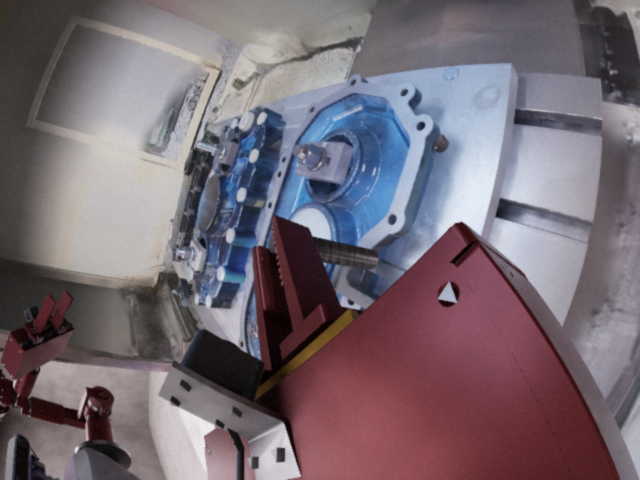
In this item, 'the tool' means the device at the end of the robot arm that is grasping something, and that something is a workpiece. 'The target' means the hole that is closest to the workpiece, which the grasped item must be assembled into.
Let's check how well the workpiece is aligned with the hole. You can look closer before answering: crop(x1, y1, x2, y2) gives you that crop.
crop(300, 180, 470, 350)
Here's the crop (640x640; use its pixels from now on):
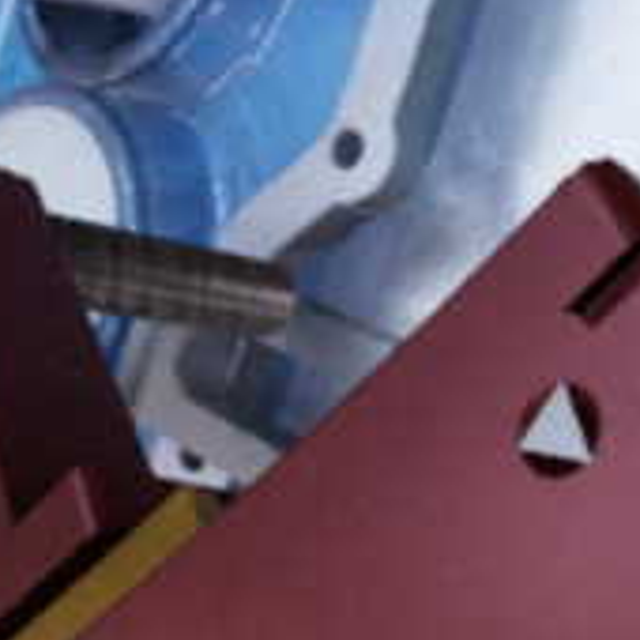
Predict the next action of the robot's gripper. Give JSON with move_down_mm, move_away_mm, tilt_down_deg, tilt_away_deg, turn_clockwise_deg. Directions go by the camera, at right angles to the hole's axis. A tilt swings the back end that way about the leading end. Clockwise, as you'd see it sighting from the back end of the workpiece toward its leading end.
{"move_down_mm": 18.7, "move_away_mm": 8.5, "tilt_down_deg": -1, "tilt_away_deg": 1, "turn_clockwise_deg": 0}
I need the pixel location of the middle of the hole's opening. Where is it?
(257, 390)
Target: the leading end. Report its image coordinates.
(265, 299)
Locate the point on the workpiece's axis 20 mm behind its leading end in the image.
(199, 287)
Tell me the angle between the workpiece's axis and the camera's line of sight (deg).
38
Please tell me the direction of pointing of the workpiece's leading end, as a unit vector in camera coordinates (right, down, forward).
[0.74, 0.16, 0.66]
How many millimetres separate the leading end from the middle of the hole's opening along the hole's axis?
12.6 mm
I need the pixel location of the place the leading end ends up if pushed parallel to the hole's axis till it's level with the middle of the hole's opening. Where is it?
(302, 306)
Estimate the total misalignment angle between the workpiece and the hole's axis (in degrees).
1
